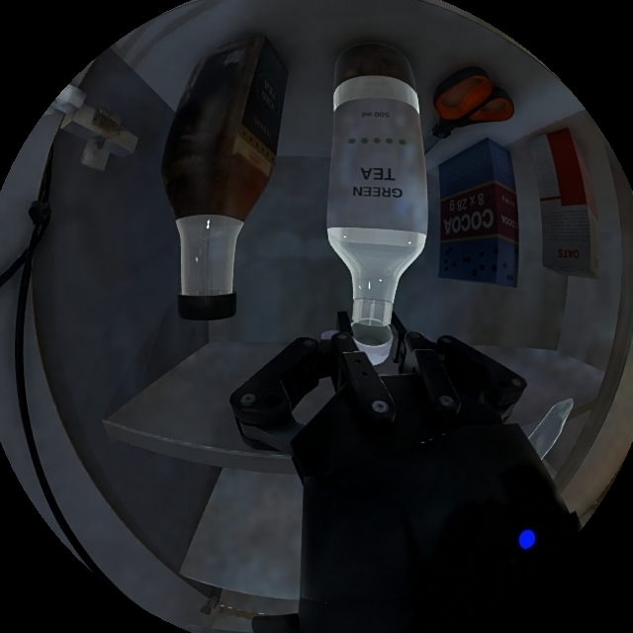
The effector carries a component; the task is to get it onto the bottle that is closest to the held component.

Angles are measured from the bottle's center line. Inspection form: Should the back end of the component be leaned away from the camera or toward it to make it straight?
The back end should be leaned 25° toward the camera.
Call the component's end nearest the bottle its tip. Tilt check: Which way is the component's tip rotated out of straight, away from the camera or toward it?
The tip is rotated 25° toward the camera.
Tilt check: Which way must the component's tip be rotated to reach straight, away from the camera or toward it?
The tip must be rotated 25° away from the camera.
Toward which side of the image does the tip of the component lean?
Right
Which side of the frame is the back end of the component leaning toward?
Left
